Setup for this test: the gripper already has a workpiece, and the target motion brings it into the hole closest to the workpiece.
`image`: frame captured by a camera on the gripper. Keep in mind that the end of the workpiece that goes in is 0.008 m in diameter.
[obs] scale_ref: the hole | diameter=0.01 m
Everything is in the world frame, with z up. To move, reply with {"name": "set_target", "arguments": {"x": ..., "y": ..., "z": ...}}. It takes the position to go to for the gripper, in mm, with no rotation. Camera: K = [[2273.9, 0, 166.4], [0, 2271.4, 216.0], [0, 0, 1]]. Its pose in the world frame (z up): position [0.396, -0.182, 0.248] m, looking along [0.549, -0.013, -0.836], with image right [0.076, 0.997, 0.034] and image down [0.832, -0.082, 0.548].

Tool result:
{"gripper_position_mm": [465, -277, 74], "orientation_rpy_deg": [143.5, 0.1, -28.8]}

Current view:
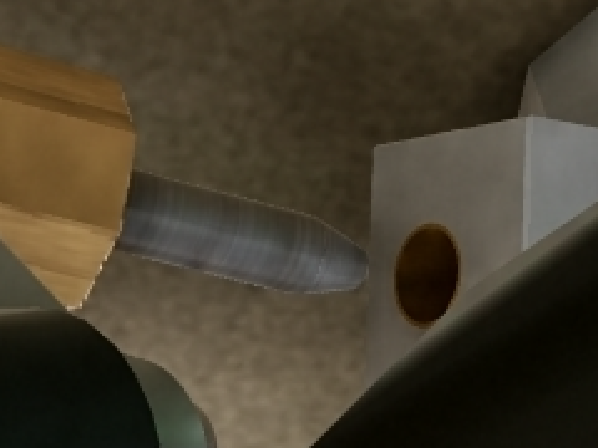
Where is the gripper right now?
[465, -277, 74]
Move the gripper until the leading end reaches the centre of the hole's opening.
{"name": "set_target", "arguments": {"x": 473, "y": -269, "z": 65}}
